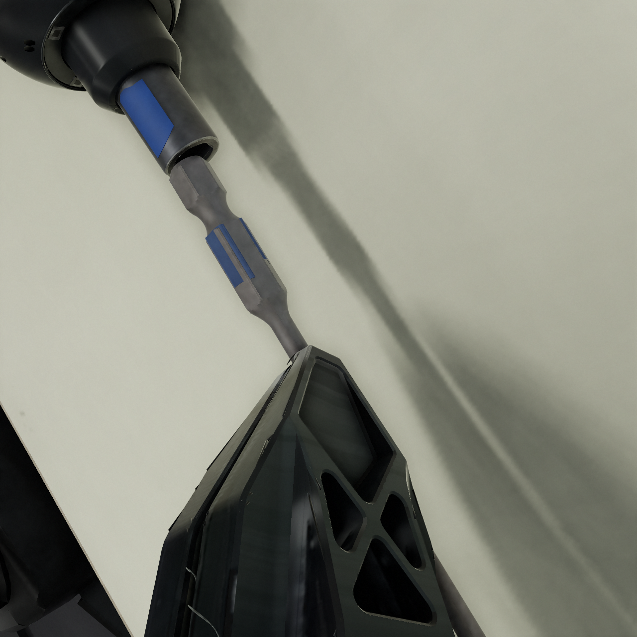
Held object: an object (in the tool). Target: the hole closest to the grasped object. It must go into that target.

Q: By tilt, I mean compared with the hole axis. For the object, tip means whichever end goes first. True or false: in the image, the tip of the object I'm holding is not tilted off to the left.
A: True
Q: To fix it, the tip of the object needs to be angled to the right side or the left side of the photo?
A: It needs to be angled to the left side.
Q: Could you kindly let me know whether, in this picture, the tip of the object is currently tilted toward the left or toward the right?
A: The tip is tilted toward the right.
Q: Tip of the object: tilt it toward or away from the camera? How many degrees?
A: Toward, 3°
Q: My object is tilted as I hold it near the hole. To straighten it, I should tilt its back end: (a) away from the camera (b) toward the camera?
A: a
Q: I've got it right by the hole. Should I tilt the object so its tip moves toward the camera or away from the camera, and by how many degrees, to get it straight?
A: Tip toward the camera, 3°
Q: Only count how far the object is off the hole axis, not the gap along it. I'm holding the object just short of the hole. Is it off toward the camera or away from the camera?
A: It's off toward the camera.
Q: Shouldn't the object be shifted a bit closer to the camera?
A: No
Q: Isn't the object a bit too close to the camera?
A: Yes
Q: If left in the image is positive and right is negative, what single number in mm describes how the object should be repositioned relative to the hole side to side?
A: -2 mm
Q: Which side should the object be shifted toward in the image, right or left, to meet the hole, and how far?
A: Right, 2 mm
